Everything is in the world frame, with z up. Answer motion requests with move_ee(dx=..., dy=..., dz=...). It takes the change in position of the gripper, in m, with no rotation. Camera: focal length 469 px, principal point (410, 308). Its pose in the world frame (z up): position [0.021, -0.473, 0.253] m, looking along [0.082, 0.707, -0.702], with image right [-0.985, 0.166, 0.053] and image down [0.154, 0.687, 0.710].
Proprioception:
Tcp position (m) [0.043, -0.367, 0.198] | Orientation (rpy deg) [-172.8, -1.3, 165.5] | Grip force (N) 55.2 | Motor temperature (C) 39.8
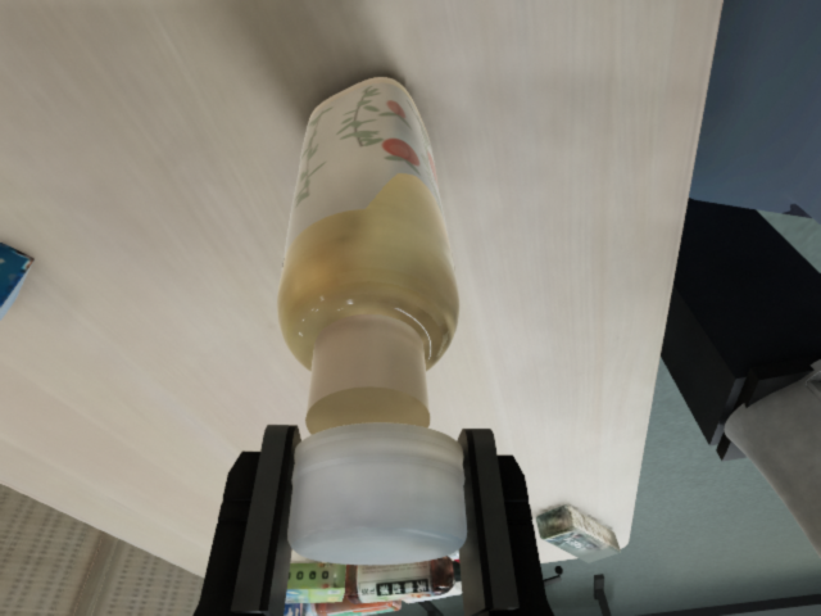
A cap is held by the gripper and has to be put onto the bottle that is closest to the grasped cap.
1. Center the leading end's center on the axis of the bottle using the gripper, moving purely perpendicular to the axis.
move_ee(dx=0.005, dy=0.009, dz=0.000)
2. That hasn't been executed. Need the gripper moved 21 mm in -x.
move_ee(dx=-0.021, dy=0.000, dz=0.000)
